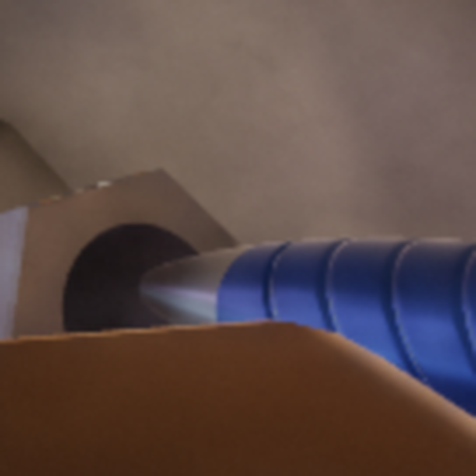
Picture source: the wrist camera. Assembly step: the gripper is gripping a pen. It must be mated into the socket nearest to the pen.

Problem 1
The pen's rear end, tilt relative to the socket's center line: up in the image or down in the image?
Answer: Down

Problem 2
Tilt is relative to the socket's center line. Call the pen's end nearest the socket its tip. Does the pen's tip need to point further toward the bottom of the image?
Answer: Yes

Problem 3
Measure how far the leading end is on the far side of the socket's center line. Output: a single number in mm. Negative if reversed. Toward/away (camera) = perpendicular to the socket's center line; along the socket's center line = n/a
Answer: +1.0

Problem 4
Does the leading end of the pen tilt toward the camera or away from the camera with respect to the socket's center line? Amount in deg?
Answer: 5 deg away

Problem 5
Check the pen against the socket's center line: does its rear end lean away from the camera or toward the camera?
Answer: Toward
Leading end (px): (157, 287)
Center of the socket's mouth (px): (146, 315)
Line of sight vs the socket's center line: 33 deg

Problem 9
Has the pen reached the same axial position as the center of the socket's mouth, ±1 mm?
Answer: Yes
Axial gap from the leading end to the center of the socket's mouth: 0.8 mm
